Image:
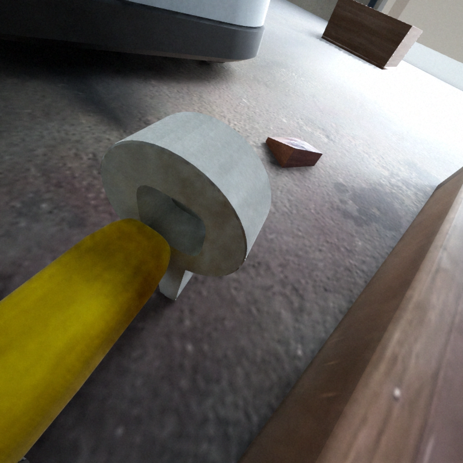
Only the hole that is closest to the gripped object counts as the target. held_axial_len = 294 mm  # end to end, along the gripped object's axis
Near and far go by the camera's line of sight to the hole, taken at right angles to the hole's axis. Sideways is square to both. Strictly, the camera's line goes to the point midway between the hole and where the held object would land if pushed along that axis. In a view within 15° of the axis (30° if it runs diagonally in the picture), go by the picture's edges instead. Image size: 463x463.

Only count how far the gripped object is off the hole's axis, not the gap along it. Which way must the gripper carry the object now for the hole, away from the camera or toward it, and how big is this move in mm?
Toward the camera, 15.8 mm.
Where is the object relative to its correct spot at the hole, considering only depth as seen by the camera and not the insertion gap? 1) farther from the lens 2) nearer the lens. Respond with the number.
1
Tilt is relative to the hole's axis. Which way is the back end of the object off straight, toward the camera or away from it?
Away from the camera, by 5°.
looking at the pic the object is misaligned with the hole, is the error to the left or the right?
to the left
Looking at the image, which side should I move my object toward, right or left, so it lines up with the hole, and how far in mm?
Right, 1.8 mm
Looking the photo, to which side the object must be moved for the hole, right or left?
Right
